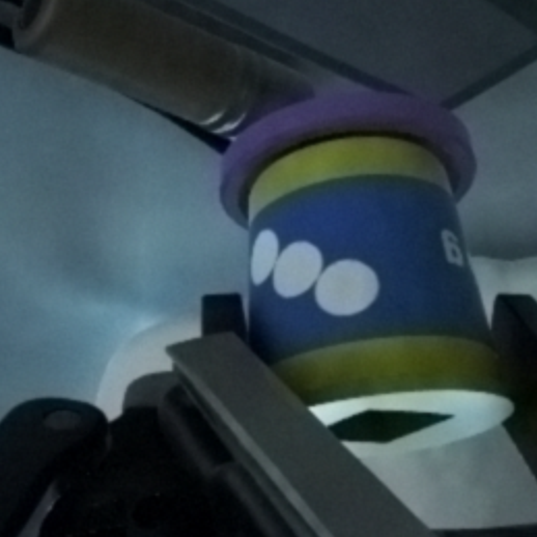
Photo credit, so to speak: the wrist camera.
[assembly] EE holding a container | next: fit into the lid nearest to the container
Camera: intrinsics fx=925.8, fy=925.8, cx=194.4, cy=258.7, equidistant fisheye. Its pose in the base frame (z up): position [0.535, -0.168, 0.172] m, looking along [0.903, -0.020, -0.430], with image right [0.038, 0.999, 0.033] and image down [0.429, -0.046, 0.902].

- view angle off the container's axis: 62°
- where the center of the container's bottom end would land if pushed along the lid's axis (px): (346, 177)
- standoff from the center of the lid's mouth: 2 mm
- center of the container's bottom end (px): (347, 186)
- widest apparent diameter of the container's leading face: 198 px
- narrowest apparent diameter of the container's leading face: 92 px
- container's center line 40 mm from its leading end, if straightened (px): (370, 388)

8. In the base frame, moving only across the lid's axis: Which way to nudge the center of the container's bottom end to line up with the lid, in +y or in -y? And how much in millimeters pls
+y, 1 mm
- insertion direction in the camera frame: [-0.03, -0.90, 0.43]
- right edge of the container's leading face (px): (445, 173)

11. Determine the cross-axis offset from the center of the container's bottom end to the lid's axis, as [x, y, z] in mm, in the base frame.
[5.6, 1.2, 0.0]
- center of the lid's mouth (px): (349, 191)

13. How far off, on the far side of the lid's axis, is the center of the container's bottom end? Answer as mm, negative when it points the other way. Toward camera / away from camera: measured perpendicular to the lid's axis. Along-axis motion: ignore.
-6

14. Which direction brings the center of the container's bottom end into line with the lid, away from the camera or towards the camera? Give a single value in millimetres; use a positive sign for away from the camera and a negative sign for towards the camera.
6
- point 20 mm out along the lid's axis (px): (360, 284)
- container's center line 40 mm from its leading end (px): (372, 389)

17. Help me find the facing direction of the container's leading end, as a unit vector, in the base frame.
[-0.02, -0.01, -1.00]

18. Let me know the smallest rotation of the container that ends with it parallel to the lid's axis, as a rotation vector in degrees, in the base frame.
[1, -1, 0]
